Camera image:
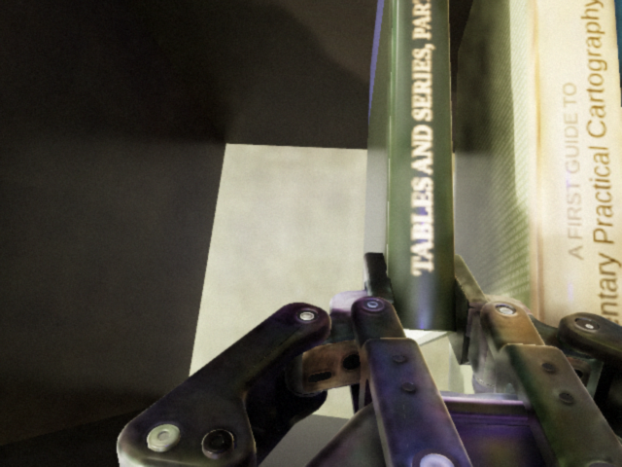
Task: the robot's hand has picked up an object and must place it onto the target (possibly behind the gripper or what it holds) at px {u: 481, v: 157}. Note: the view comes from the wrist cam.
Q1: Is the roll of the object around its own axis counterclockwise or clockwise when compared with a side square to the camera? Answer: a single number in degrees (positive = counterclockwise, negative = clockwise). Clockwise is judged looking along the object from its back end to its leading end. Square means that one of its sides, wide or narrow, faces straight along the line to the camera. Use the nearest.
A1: 30
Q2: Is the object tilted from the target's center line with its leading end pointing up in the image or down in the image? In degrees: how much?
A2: 0°
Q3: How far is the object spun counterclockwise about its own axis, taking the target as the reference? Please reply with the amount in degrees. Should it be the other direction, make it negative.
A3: 4
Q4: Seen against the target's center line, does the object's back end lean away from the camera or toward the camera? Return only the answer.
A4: Toward
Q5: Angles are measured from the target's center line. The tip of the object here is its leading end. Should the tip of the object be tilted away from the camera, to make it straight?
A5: No
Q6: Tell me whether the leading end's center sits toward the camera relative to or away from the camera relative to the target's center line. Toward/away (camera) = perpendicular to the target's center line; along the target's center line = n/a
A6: Away
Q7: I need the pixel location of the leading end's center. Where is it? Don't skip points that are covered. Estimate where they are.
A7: [413, 138]
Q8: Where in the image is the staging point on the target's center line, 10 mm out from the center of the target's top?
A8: [461, 156]
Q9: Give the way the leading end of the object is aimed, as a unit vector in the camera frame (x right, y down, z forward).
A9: [1.00, 0.05, -0.07]
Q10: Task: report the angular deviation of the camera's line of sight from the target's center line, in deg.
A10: 79°
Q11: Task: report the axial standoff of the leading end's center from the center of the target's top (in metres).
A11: 0.034 m
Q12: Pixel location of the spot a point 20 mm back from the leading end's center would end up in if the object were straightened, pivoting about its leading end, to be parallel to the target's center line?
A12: [377, 136]
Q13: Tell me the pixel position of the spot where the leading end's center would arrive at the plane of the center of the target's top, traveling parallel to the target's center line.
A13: [476, 140]
